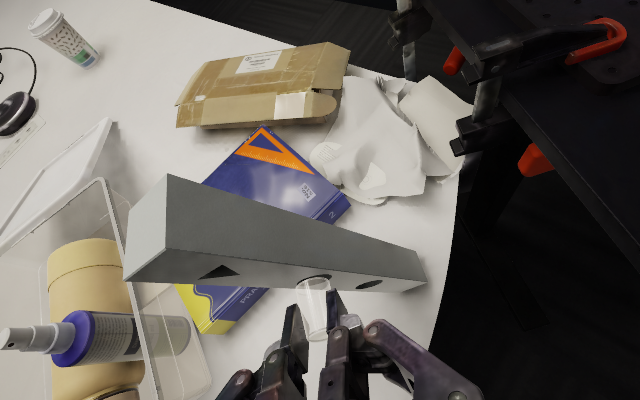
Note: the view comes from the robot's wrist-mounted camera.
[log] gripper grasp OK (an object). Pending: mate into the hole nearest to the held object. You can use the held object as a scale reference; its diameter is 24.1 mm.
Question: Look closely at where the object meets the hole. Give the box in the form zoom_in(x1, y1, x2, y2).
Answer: zoom_in(270, 260, 370, 360)
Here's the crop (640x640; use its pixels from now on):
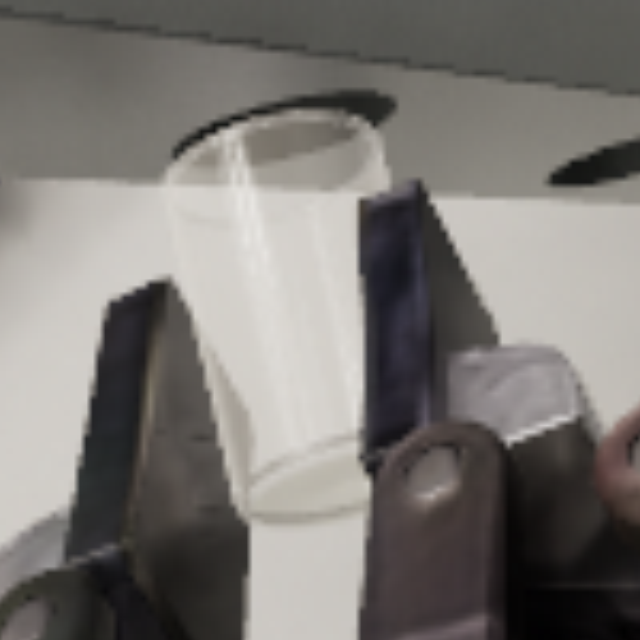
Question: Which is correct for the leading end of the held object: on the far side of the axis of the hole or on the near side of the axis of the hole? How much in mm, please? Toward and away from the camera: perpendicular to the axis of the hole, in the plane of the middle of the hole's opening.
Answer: Hard to tell from this view: somewhere between 2 mm to the near side and 10 mm to the far side. I'd look again from closer, or from another side.
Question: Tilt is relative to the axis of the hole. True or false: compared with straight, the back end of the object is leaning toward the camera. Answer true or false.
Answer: true
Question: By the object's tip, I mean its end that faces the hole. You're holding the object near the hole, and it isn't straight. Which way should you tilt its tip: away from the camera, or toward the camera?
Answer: toward
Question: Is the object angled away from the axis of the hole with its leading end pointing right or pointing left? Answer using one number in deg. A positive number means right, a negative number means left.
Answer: -1
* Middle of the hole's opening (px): (284, 131)
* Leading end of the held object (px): (272, 167)
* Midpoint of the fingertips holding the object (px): (302, 306)
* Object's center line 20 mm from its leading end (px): (313, 345)
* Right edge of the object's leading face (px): (379, 139)
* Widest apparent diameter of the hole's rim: 231 px
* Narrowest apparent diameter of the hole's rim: 58 px
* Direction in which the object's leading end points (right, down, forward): [-0.23, -0.72, 0.66]
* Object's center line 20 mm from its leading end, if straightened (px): (312, 357)
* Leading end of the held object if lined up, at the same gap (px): (291, 162)
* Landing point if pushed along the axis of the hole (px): (265, 136)
